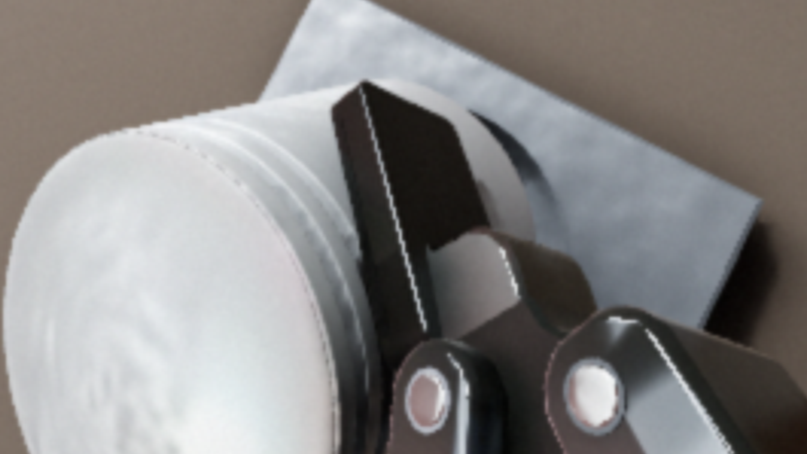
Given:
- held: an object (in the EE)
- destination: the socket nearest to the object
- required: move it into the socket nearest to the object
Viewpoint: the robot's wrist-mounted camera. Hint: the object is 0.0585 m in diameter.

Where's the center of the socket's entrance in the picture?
(425, 238)

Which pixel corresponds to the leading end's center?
(394, 227)

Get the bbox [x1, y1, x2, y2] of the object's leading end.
[276, 79, 537, 381]

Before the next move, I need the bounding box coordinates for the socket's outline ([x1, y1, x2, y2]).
[300, 102, 563, 385]

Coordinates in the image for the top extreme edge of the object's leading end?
(380, 79)

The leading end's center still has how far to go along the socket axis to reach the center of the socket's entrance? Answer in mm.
Hard to tell from nearly end-on: roughly 18 to 38 mm. A look from the side would help.

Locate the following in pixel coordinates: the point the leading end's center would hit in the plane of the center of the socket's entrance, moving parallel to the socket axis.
(417, 217)

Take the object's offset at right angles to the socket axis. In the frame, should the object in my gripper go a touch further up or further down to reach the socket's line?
down

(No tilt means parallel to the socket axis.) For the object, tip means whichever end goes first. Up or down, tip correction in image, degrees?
Down 9°

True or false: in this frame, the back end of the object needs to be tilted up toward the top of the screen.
True

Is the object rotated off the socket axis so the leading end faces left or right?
right

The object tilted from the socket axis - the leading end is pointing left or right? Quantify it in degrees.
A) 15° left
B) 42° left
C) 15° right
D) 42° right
C

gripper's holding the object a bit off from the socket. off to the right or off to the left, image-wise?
to the left

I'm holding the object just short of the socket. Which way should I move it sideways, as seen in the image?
Right.
